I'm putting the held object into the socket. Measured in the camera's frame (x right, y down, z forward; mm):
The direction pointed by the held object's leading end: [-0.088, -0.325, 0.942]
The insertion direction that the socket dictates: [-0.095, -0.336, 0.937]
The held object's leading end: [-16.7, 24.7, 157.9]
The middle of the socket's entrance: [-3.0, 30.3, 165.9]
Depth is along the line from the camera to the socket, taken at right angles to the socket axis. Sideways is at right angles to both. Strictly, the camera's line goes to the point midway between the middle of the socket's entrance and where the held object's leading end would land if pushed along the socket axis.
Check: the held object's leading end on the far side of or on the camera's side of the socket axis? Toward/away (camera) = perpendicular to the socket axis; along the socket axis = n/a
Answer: camera's side
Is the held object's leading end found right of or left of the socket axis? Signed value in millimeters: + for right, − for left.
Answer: -13.8
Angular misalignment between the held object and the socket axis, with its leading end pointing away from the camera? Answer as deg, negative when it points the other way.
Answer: 0.7
